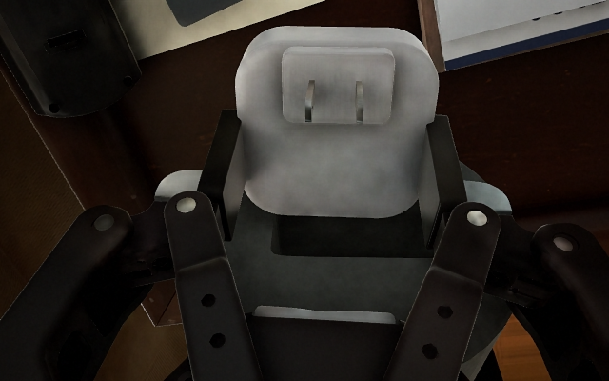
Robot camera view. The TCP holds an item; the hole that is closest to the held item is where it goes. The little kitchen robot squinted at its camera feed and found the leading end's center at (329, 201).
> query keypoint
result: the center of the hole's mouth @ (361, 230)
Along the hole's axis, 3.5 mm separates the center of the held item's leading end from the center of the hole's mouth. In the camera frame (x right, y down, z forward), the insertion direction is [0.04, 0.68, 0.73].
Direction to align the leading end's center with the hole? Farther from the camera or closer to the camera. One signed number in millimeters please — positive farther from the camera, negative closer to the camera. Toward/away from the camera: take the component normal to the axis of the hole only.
-9.6

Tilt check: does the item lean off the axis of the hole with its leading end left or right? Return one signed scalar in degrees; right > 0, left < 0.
-1

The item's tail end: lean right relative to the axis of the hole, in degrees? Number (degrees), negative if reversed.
1

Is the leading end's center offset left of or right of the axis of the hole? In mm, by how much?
left, 11.4 mm

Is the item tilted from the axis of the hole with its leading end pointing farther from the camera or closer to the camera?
closer
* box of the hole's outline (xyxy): [268, 203, 457, 260]
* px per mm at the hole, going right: 2.9
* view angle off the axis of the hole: 38°
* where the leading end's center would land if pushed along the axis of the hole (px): (329, 207)
